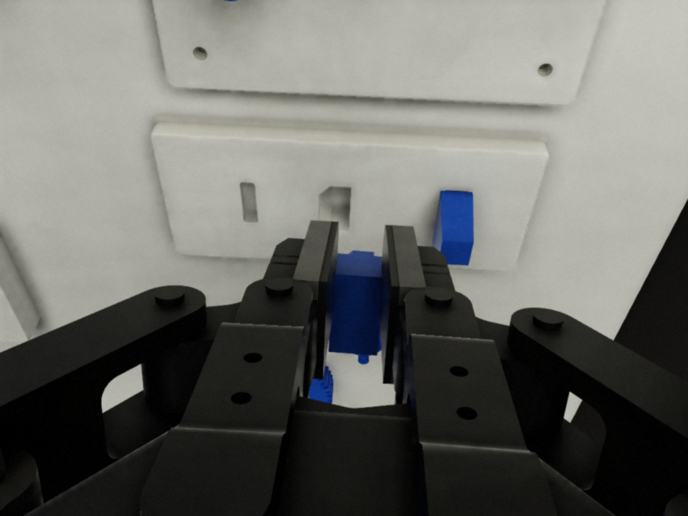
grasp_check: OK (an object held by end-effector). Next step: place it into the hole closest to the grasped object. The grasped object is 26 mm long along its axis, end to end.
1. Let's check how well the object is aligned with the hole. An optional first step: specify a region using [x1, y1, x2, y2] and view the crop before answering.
[180, 100, 470, 390]
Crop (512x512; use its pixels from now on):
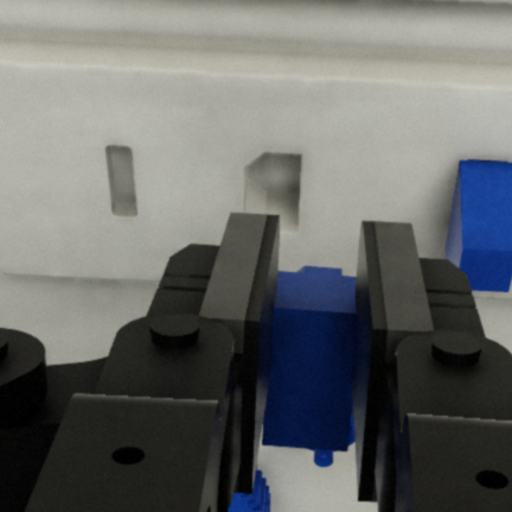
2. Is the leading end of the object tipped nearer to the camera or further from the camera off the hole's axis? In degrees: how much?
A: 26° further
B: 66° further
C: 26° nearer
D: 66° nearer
A
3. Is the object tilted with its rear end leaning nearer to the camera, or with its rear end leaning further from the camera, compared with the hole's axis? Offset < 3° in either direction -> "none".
nearer
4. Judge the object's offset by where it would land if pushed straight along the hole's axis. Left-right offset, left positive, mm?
-8 mm
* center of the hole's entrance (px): [271, 194]
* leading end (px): [312, 315]
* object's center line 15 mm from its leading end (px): [311, 351]
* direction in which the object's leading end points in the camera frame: [0.04, -0.32, 0.95]
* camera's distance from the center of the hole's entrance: 20.5 cm
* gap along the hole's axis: 3.0 cm
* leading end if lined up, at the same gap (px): [261, 314]
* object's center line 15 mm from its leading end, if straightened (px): [309, 387]
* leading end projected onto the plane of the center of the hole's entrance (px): [317, 194]
